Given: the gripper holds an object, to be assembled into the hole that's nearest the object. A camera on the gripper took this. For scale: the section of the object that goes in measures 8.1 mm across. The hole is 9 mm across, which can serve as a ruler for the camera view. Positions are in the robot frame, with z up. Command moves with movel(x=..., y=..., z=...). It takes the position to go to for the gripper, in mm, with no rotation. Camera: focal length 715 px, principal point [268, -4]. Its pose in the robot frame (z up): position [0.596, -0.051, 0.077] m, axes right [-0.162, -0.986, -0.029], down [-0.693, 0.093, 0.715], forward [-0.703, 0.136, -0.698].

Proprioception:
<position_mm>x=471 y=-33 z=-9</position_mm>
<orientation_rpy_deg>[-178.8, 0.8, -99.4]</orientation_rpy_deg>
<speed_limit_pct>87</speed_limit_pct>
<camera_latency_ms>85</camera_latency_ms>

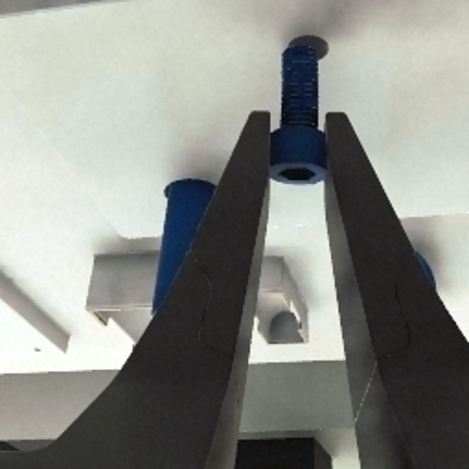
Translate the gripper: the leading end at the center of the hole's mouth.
movel(x=470, y=-35, z=-10)
